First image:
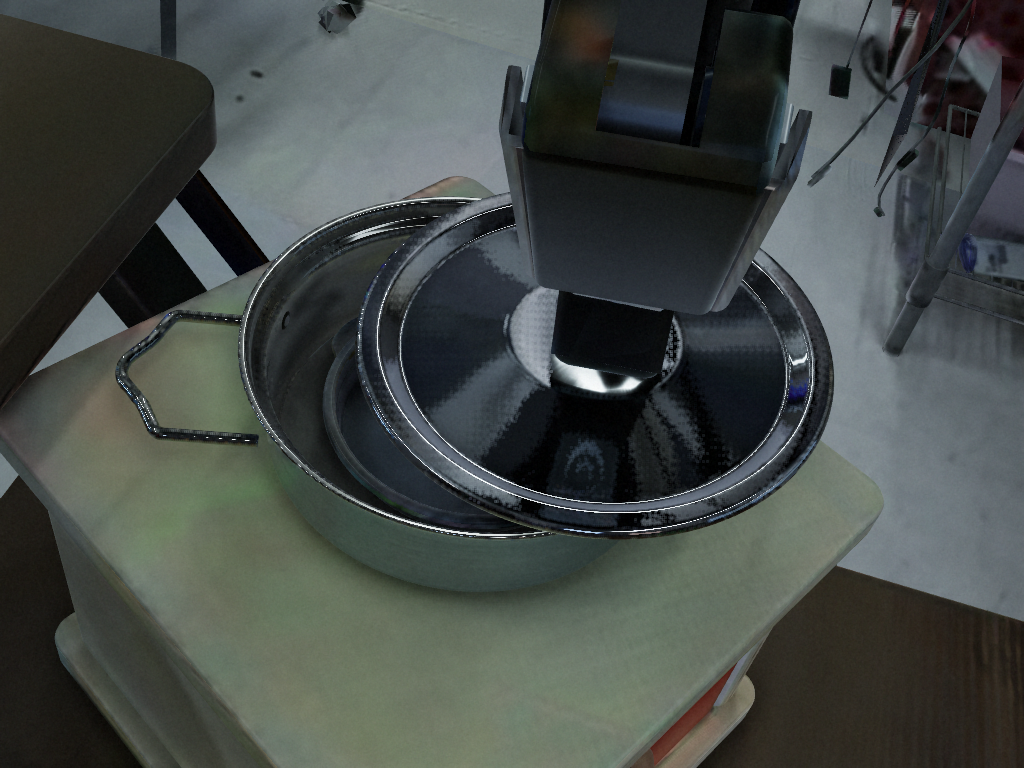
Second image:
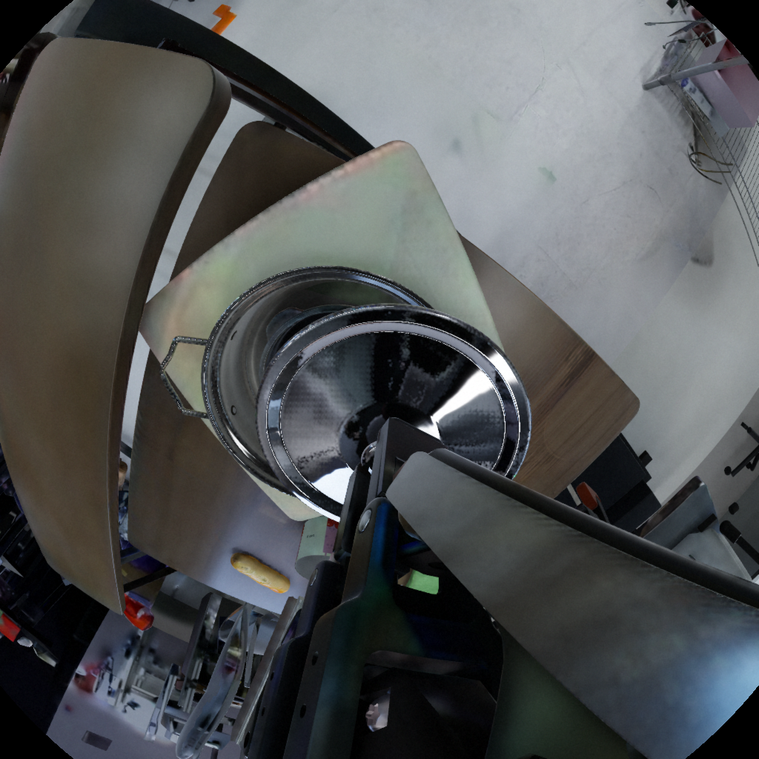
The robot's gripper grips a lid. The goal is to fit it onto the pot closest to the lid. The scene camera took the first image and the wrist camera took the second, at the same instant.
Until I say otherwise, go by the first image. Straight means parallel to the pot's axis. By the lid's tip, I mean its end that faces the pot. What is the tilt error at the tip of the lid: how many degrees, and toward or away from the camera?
2° away from the camera
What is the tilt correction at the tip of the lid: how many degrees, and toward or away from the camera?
2° toward the camera
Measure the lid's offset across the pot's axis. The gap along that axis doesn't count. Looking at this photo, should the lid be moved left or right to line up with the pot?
It should be moved left.
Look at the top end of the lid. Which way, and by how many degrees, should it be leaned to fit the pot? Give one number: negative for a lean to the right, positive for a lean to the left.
-4°
